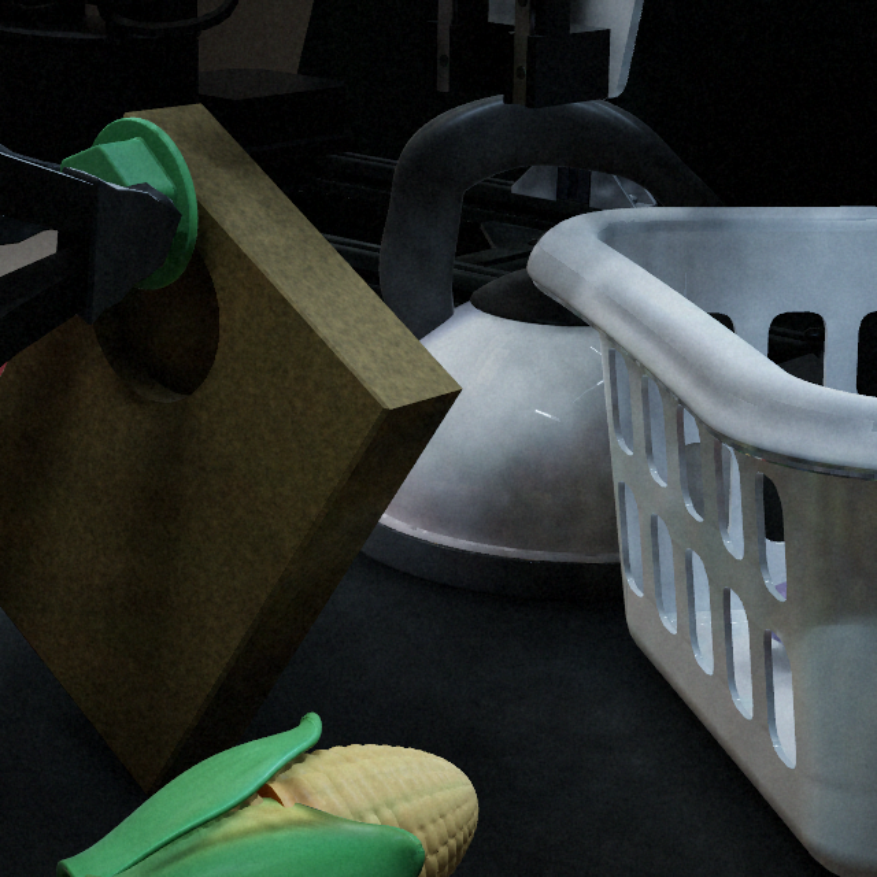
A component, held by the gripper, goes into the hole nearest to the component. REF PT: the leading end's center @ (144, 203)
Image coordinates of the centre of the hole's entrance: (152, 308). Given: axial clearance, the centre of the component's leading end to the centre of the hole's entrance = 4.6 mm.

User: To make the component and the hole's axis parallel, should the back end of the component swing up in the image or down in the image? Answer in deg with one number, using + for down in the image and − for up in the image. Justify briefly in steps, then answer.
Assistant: Leading end at (144, 203)
10 mm back along its center line: (104, 210)
If it were straight, that would be at (106, 209)
The difference has a component of 0.0 px up in the image
At about 5.12 px/mm, that's 0.0 / 5.12 = 0.0 mm
Its back end leans asin(0.0 / 10) = 0° that way
So: 0

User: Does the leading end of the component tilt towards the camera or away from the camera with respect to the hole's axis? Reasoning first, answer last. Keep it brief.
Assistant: If it were straight, the component would be seen about 48° from end-on
It's seen about 53° from end-on
Its back end leans 53 - 48 = 5° away from the camera, so its leading end points towards the camera
So: towards

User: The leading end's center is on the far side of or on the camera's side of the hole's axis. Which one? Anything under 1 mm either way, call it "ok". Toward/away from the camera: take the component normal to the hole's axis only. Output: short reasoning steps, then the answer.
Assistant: Leading end at (144, 203), hole at (152, 308)
Gap along the axis ≈ 4.6 mm
Pushed straight in, it lands at (161, 200)
Its miss has a component of 29.5 px towards the camera
Scale that way ≈ 3.32 px/mm
Offset = 29.5 / 3.32 = 8.9 mm
So: camera's side

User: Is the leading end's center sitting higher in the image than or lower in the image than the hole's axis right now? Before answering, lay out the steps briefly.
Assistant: Leading end at (144, 203), hole at (152, 308)
Gap along the axis ≈ 4.6 mm
Pushed straight in, it lands at (161, 200)
Its miss has a component of 104.9 px up in the image
Scale that way ≈ 4.95 px/mm
Offset = 104.9 / 4.95 = 21.2 mm
So: higher

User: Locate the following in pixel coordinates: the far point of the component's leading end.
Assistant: (94, 214)

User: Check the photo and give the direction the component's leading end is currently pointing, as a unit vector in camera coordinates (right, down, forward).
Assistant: [0.70, -0.20, 0.68]

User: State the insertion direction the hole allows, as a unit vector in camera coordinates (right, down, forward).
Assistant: [0.64, -0.20, 0.74]

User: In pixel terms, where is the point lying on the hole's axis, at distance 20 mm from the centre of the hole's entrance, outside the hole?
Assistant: (78, 324)
